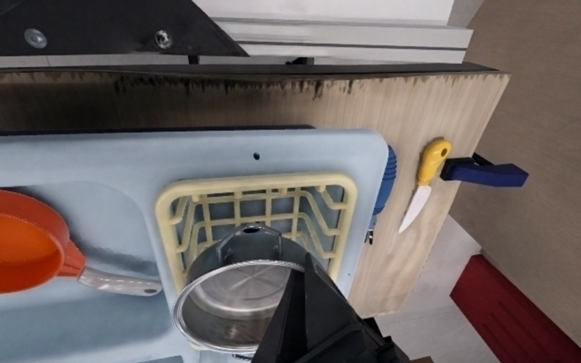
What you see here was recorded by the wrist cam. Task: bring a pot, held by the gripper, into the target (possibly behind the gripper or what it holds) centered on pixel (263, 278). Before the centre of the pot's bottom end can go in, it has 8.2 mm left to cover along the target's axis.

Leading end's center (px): (253, 275)
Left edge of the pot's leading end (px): (192, 283)
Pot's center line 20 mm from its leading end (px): (254, 299)
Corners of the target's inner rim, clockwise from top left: (163, 196), (353, 183), (321, 326), (197, 348)
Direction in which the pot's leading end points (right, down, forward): [-0.15, -0.55, 0.82]
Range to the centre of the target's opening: 23.8 cm
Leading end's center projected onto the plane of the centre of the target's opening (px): (252, 266)
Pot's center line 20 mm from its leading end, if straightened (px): (256, 299)
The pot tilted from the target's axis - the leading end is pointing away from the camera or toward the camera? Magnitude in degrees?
0°
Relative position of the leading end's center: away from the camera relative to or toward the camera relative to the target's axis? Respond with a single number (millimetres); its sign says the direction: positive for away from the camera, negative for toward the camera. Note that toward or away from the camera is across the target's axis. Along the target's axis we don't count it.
-17.3
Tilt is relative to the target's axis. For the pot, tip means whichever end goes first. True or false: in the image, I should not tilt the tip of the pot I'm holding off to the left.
False
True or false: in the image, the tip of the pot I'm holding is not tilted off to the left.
True
